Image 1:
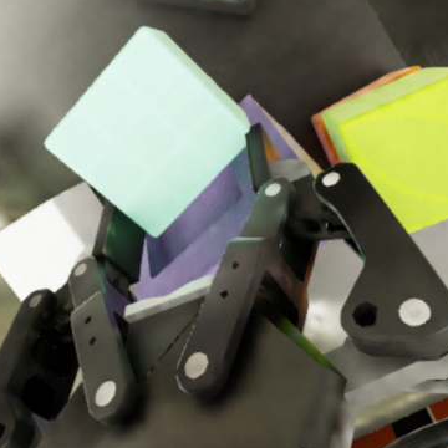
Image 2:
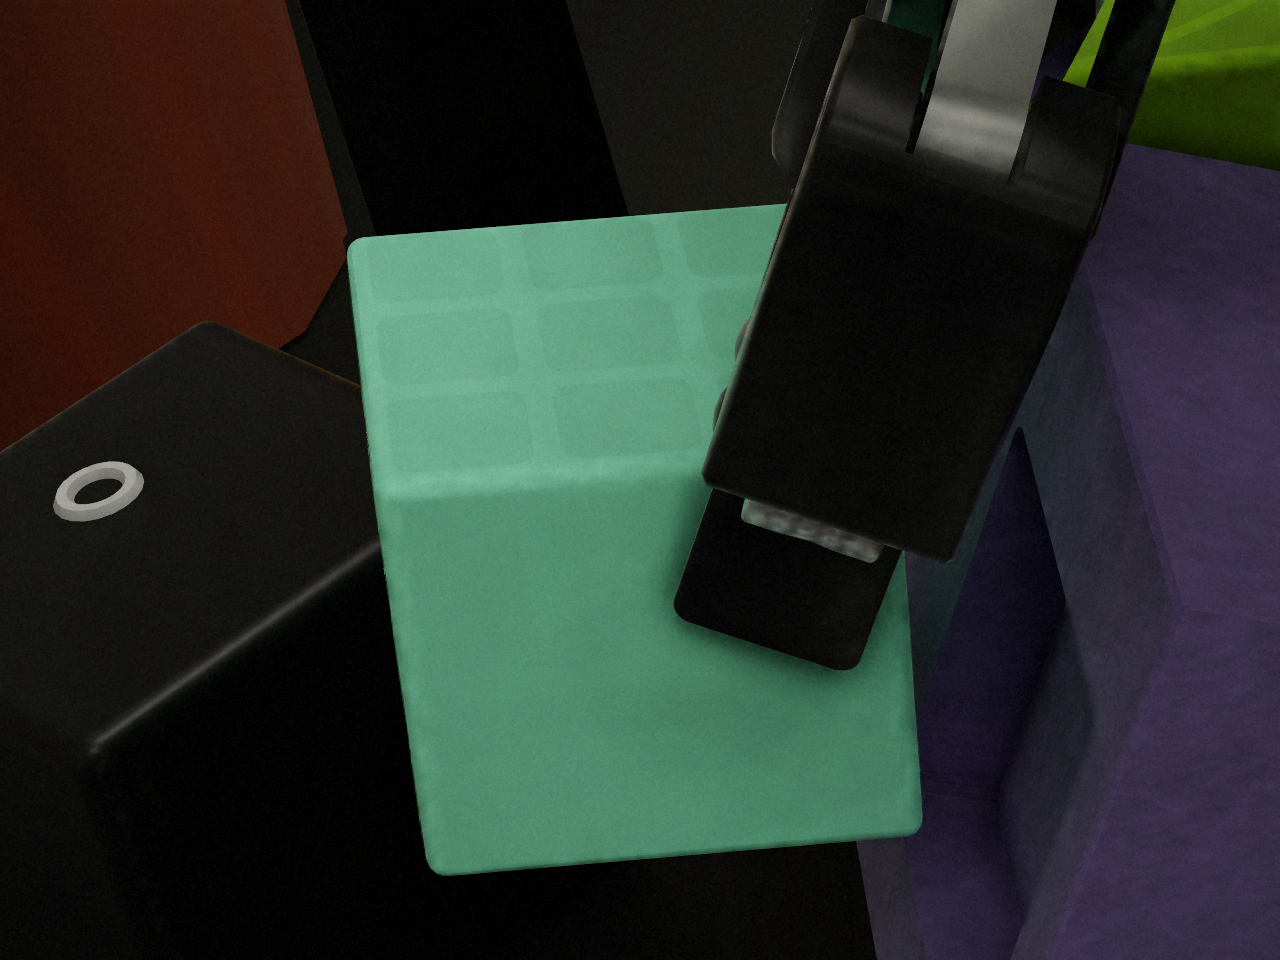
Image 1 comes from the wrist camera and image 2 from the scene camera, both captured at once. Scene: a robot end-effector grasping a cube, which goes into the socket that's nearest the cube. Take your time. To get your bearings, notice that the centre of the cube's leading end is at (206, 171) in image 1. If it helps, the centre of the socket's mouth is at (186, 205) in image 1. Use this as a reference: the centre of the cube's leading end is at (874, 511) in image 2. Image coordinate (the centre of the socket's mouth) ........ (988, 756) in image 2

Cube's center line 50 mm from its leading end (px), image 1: (121, 96)
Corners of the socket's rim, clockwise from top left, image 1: (142, 213), (217, 140), (244, 195), (150, 281)
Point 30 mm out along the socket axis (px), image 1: (142, 173)
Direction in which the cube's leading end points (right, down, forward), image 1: [0.73, 0.65, 0.20]
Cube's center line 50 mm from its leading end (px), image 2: (458, 567)
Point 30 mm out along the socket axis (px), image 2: (740, 718)
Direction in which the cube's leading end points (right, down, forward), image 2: [0.99, -0.13, 0.05]
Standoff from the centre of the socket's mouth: 15 mm
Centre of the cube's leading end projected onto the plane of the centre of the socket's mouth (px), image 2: (996, 531)
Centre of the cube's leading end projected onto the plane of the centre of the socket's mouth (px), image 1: (228, 189)
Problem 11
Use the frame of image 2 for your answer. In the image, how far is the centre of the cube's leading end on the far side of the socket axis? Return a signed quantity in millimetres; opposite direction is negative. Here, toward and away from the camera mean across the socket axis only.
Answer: +12
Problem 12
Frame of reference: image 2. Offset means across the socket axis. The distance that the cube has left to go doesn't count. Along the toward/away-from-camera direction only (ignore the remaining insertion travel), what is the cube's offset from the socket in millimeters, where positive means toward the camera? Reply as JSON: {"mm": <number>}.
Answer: {"mm": -12}
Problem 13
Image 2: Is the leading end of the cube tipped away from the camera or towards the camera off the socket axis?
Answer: Towards
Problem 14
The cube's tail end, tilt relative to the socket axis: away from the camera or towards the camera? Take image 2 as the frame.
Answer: Away
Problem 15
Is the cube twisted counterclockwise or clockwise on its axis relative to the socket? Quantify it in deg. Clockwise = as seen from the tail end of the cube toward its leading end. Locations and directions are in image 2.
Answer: Counterclockwise, 2.3°
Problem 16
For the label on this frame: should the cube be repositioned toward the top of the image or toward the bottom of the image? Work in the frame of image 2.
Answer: Bottom
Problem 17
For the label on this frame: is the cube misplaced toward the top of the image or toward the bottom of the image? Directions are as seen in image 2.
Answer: Top
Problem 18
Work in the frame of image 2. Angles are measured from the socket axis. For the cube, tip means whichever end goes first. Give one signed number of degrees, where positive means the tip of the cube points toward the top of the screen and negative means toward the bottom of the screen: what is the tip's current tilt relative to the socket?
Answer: 16.9
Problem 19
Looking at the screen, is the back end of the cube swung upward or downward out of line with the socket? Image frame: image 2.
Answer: downward
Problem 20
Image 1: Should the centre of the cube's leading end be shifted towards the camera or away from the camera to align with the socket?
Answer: Away
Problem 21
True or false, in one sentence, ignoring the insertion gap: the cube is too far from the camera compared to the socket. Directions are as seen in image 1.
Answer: False, it is not too far from the camera.
